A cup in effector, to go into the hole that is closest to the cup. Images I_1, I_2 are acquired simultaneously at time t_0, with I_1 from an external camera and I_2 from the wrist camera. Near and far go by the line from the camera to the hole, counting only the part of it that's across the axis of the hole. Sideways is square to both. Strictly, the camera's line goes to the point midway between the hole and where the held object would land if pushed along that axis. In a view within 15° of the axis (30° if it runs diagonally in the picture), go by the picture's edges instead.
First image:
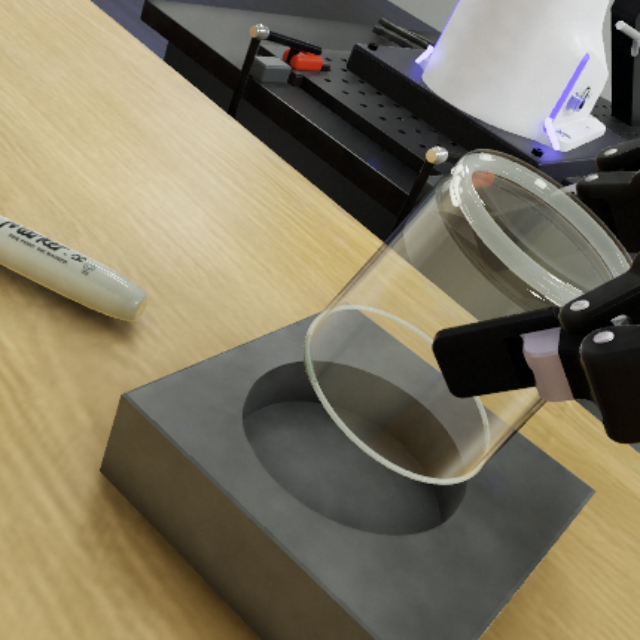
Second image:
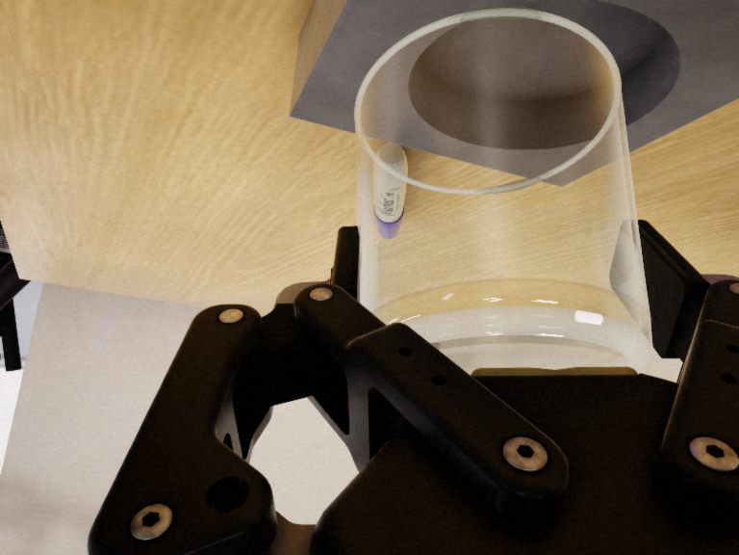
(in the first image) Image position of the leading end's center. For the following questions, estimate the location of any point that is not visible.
[397, 391]

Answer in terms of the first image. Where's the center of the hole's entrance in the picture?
[357, 439]

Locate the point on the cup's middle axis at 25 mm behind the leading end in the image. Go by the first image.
[437, 349]

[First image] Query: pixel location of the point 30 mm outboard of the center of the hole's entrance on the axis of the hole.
[388, 378]

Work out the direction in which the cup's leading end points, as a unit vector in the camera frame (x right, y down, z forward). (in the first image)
[-0.50, 0.65, 0.57]

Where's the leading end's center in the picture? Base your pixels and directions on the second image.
[483, 115]

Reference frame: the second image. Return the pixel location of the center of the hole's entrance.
[536, 90]

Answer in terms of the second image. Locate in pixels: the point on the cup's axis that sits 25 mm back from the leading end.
[487, 179]

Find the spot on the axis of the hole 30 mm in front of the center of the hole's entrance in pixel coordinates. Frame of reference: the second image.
[535, 173]

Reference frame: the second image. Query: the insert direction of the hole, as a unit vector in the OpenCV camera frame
[0.08, -0.97, 0.23]

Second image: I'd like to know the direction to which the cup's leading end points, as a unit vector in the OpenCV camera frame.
[0.04, -0.90, 0.43]

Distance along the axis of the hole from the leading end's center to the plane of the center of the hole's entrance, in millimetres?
14 mm

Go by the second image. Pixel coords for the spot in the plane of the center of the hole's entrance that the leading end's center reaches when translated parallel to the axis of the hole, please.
[484, 76]

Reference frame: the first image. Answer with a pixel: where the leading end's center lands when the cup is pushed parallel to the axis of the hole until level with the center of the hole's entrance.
[383, 418]

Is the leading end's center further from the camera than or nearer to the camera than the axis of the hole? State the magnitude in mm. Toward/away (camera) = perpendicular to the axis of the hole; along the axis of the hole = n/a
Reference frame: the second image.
10 mm nearer

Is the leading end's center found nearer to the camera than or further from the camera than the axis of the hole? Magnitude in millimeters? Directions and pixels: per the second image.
10 mm nearer

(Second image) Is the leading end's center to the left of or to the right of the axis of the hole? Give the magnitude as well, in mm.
17 mm left

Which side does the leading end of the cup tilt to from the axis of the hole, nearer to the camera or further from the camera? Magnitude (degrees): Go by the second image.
11° further

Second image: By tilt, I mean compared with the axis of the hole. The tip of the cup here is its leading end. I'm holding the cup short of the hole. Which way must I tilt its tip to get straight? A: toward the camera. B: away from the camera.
A
